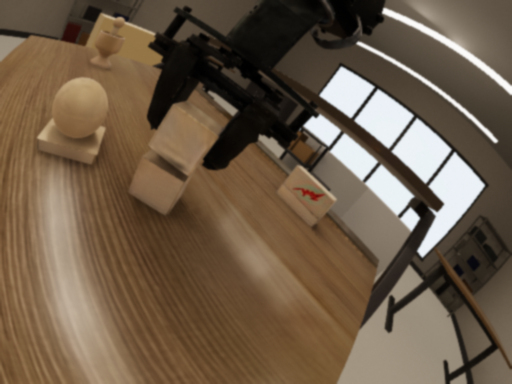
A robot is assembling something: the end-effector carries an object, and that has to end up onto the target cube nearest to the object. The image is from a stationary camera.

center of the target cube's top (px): (171,160)
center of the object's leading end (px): (175,154)
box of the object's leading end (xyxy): [145, 134, 200, 177]
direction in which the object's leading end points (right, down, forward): [-0.63, 0.71, 0.31]
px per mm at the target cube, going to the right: 1.6
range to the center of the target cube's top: 14.4 cm
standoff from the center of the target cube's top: 5 mm
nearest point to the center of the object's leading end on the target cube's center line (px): (175,153)
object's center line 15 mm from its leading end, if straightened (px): (185,133)
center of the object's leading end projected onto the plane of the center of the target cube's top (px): (171,161)
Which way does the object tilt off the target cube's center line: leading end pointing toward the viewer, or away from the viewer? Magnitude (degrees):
3° toward
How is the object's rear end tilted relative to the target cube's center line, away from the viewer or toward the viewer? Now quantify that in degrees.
3° away
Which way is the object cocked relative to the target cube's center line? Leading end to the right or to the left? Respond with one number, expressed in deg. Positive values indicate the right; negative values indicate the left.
-6
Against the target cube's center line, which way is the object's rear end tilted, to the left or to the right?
right
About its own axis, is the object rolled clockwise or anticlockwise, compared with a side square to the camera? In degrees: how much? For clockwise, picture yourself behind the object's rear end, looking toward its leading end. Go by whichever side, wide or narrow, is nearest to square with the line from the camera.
7° clockwise
